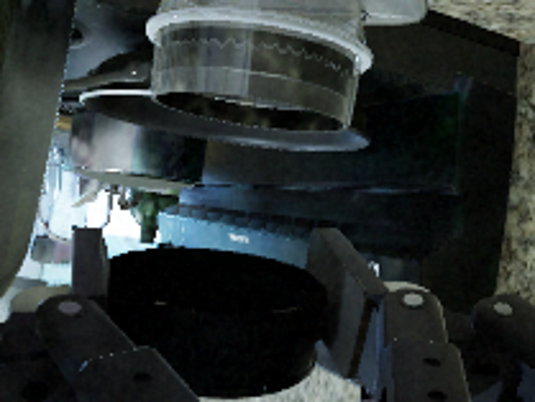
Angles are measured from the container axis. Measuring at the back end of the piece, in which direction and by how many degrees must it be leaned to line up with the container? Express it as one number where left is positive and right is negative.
+3°
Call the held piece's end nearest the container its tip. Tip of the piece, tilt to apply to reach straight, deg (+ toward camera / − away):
-11°
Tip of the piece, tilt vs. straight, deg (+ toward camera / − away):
11°
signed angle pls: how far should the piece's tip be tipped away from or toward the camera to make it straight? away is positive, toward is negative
+11°
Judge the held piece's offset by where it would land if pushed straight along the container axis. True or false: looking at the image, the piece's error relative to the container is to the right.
False
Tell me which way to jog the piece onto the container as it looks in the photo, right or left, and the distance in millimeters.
Right, 2.7 millimeters
